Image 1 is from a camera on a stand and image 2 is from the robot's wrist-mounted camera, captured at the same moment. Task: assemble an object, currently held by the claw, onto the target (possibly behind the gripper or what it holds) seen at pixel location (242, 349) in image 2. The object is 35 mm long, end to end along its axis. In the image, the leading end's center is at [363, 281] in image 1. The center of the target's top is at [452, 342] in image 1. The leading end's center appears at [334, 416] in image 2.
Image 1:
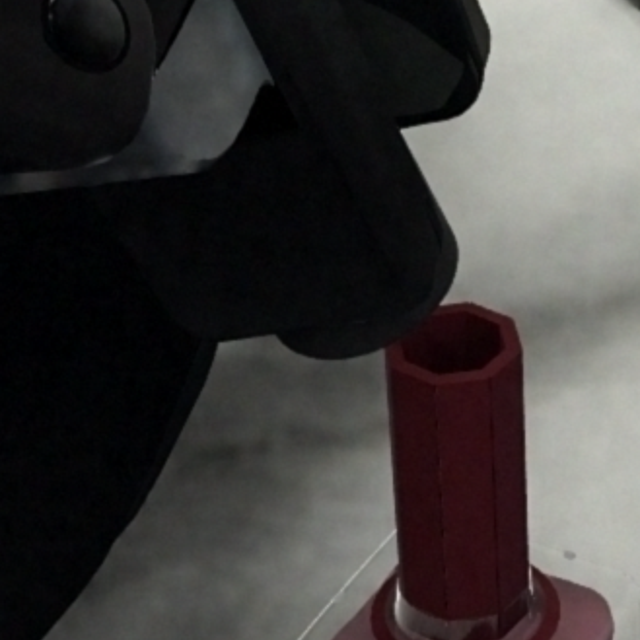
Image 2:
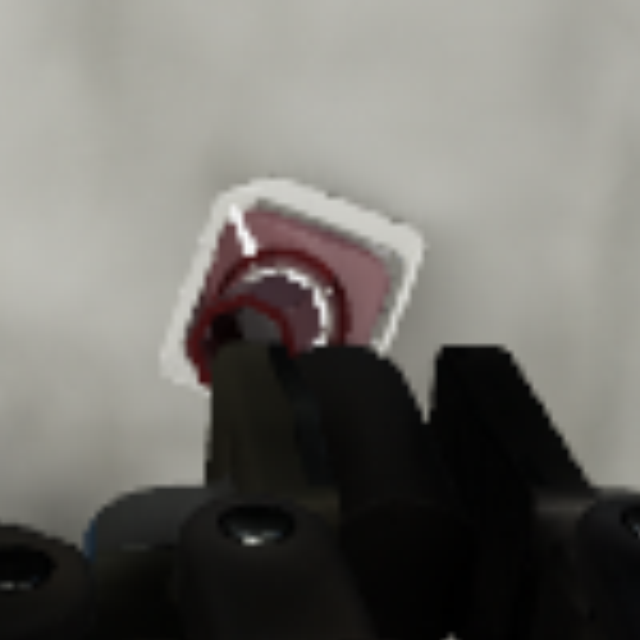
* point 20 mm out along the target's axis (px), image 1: [443, 152]
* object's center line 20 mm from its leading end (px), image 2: [365, 507]
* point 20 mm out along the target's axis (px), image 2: [212, 375]
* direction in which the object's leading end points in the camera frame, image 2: [0.06, -0.34, 0.94]
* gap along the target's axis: 14.4 mm
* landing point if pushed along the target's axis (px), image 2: [347, 394]
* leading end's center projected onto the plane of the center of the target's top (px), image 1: [373, 420]

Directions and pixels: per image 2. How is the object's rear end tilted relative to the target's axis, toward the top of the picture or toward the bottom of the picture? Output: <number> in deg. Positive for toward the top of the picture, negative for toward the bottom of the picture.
-15

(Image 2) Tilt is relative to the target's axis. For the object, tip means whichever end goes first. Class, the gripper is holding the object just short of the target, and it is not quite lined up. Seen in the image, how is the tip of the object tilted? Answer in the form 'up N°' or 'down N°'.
up 15°

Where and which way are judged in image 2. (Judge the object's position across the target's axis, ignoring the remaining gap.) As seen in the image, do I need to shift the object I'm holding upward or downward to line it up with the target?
upward

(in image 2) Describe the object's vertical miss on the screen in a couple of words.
Too far down

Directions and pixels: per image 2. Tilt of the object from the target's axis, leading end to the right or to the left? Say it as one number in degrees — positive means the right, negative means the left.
-15

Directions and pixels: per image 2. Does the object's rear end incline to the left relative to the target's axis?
no

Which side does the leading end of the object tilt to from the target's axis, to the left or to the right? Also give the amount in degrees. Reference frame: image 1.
right, 18 deg

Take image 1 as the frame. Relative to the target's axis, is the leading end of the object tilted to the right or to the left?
right
